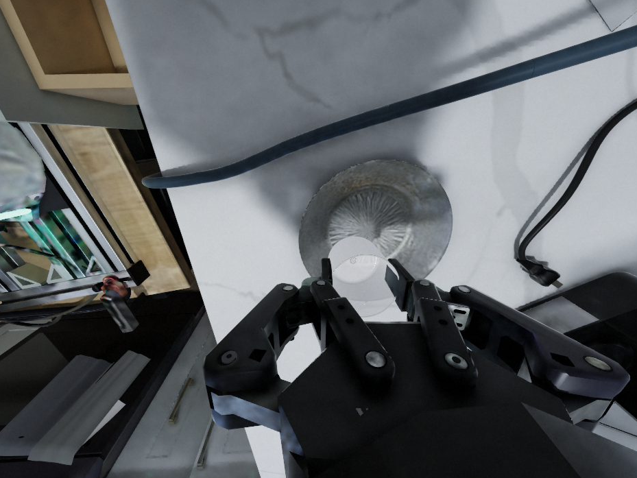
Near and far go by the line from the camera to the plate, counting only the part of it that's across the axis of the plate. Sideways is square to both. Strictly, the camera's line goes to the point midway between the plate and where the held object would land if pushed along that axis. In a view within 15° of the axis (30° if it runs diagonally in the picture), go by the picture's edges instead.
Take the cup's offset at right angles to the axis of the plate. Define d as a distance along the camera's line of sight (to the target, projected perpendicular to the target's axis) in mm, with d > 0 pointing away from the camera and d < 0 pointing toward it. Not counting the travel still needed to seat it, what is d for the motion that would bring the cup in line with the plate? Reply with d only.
-4.3

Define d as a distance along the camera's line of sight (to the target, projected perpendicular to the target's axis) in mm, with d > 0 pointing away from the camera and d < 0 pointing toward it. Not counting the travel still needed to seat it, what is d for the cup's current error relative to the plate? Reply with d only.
4.3

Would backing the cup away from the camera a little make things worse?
Yes

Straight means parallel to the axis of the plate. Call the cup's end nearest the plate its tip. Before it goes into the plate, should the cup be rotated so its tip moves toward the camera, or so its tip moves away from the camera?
It should be rotated so its tip moves toward the camera.

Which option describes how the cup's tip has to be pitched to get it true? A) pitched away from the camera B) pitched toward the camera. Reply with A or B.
B

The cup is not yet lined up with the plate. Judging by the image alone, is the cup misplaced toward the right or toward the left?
Toward the left
